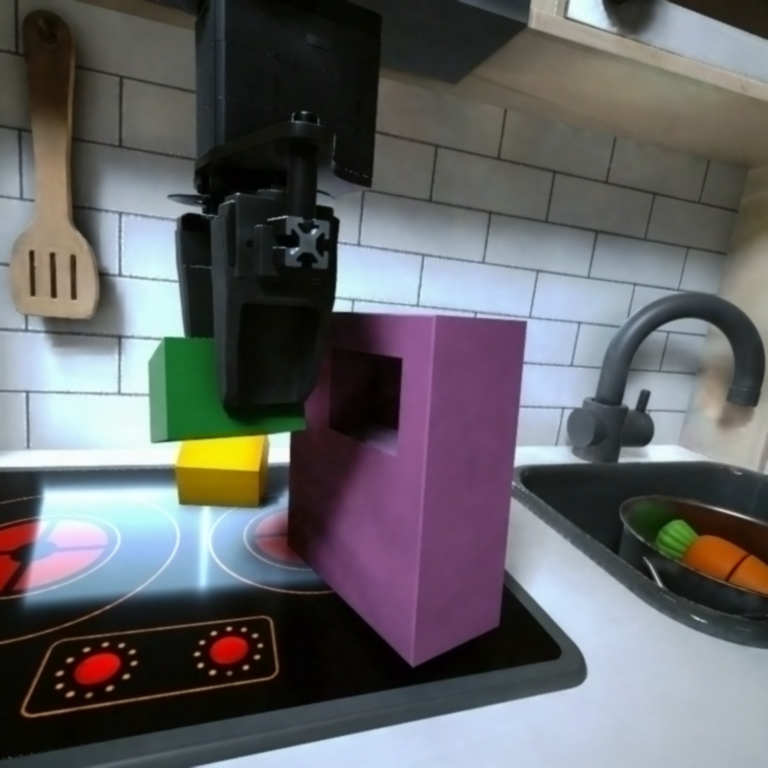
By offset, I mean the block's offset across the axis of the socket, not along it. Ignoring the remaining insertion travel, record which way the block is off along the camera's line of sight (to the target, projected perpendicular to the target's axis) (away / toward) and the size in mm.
Away, 9.2 mm
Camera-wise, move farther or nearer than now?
Nearer
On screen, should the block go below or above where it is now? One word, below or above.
below
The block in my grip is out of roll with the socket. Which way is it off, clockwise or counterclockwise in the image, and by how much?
Counterclockwise, by 15°.
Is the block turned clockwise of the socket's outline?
No.
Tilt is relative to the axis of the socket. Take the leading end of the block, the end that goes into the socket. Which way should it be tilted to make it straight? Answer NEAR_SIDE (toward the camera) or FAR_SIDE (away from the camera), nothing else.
FAR_SIDE
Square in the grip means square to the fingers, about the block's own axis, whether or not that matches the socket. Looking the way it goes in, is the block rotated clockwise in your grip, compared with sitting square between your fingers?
No
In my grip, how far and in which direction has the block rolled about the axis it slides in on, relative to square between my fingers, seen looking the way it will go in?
21° counterclockwise
